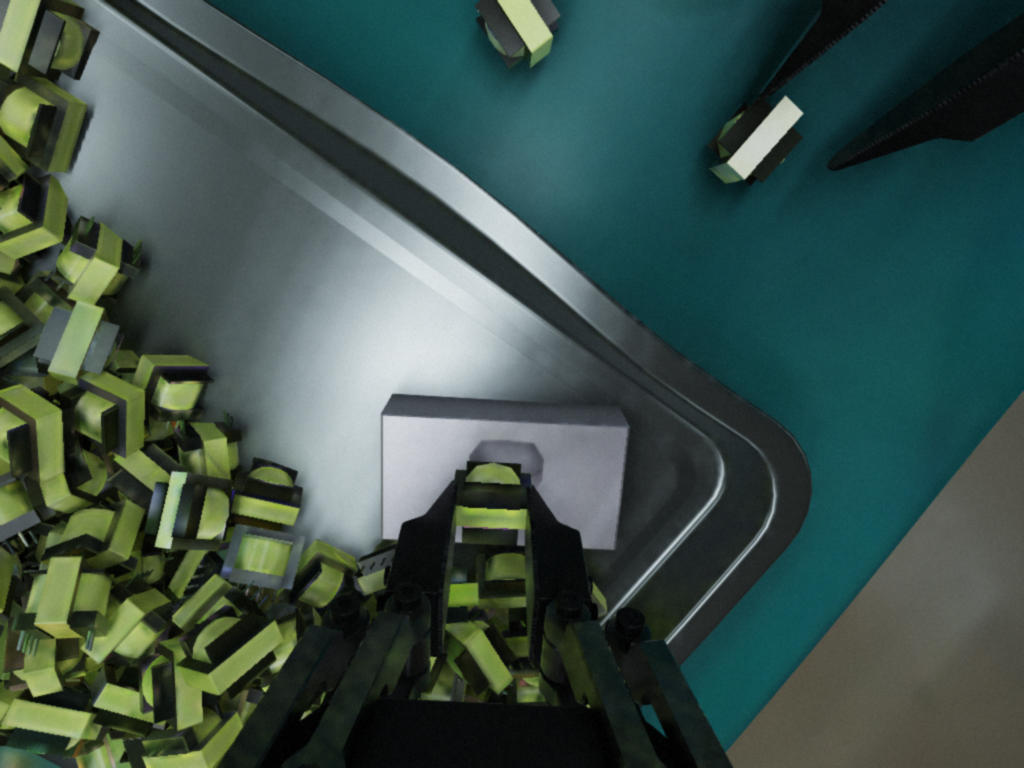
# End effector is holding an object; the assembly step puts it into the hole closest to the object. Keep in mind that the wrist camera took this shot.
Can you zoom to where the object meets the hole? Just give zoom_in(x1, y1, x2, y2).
zoom_in(390, 380, 580, 570)
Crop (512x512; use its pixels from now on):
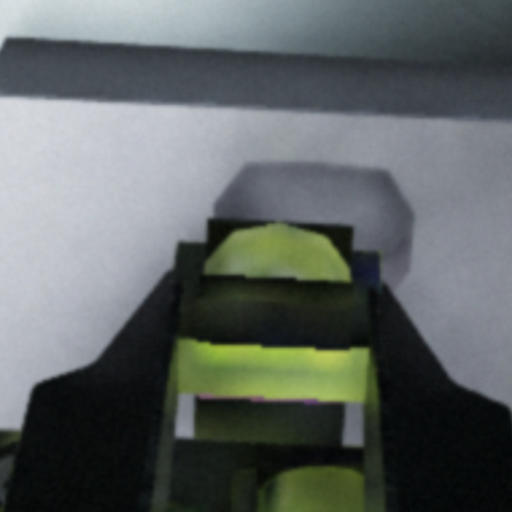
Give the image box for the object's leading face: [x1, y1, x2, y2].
[176, 240, 380, 302]
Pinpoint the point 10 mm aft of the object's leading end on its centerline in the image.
[274, 323]
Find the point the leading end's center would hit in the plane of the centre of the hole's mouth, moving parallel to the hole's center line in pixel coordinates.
[279, 233]
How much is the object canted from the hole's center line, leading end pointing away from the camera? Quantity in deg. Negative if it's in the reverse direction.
-10
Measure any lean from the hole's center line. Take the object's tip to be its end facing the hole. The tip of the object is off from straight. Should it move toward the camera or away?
away
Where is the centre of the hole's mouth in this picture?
[312, 237]
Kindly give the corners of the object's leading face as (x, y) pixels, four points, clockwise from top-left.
[177, 240], [380, 251], [376, 302], [176, 292]
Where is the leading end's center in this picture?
[277, 272]
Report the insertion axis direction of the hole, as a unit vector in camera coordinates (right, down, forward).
[-0.01, -0.28, 0.96]
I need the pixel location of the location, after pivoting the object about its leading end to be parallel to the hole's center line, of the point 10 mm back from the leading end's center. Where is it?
[275, 309]
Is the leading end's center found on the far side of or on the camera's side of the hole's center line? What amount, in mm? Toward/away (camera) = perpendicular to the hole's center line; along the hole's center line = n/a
1 mm to the camera's side
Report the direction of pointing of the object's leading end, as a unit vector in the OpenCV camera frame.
[0.01, -0.45, 0.89]
